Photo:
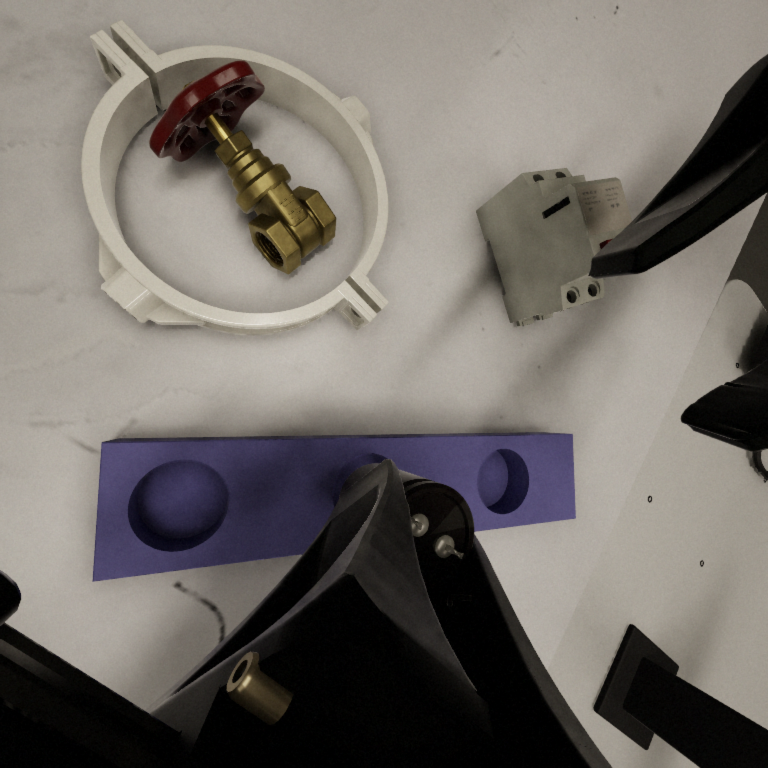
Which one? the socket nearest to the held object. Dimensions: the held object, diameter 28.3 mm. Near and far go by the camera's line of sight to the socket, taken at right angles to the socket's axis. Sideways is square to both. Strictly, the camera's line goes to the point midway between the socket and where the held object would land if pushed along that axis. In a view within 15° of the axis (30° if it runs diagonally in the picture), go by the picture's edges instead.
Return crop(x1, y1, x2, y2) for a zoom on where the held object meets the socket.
crop(210, 370, 450, 610)
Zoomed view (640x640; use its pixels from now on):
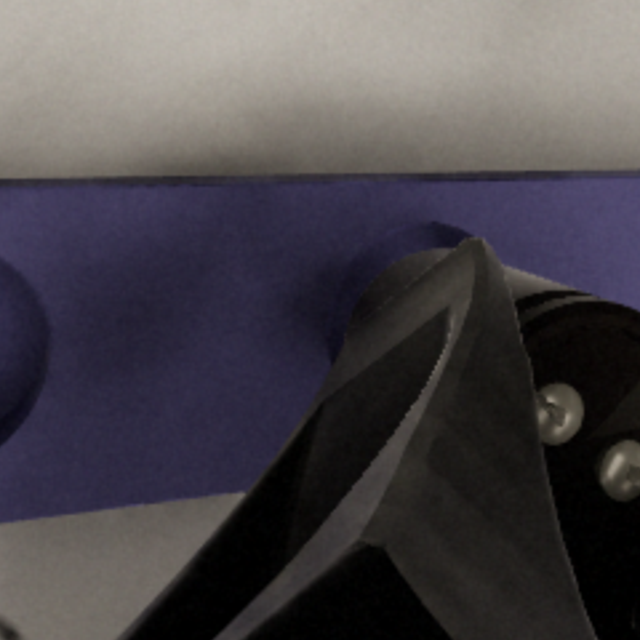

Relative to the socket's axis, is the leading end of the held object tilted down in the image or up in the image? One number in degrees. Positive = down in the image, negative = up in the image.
-0.9

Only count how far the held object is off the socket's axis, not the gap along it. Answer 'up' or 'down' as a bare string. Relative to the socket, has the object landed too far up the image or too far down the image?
down

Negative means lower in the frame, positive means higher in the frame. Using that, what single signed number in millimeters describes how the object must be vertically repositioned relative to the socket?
+2.1 mm

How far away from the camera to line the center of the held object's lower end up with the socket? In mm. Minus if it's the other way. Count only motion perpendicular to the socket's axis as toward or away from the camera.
+3.2

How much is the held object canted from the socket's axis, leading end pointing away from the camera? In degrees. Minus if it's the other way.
+1.3
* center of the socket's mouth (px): (423,323)
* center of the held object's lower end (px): (434,345)
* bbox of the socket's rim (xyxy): [326, 222, 514, 426]
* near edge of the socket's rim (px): (340,277)
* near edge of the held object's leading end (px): (353,301)
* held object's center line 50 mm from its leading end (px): (596,445)
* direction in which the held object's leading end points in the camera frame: [-0.36, 0.08, 0.93]
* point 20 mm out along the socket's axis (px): (471,347)
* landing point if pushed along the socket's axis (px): (401,326)
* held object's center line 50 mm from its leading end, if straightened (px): (607,442)
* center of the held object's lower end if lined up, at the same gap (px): (458,341)
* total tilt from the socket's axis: 1.5°
